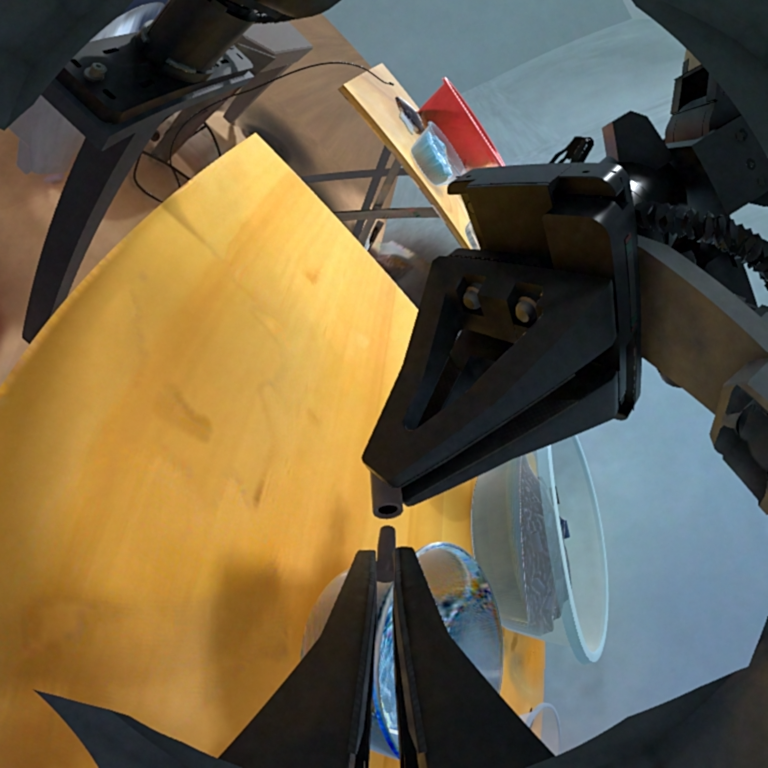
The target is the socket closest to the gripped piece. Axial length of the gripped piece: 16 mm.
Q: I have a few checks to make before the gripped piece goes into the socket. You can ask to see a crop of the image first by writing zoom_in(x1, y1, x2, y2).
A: zoom_in(330, 480, 450, 600)
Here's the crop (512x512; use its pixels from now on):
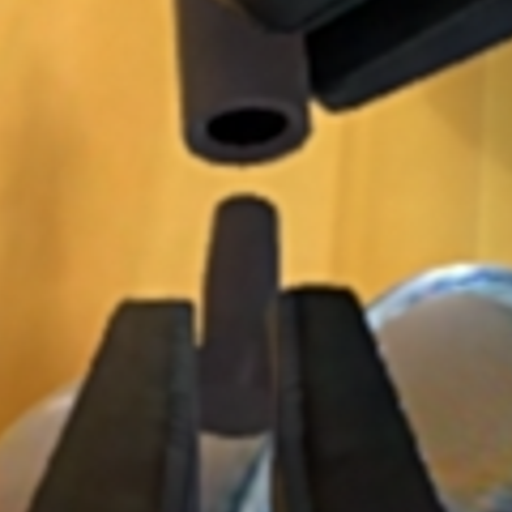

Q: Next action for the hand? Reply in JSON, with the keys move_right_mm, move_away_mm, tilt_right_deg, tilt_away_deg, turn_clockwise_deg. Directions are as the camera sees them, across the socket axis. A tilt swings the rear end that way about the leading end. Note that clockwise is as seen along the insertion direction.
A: {"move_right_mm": 0.5, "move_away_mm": -7.3, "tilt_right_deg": 6, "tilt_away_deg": 9, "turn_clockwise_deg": 0}
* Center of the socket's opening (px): (248, 133)
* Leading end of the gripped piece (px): (246, 214)
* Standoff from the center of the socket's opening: 1.8 mm
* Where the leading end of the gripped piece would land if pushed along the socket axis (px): (244, 191)
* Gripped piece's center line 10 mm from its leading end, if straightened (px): (255, 346)
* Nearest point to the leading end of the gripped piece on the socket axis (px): (249, 157)
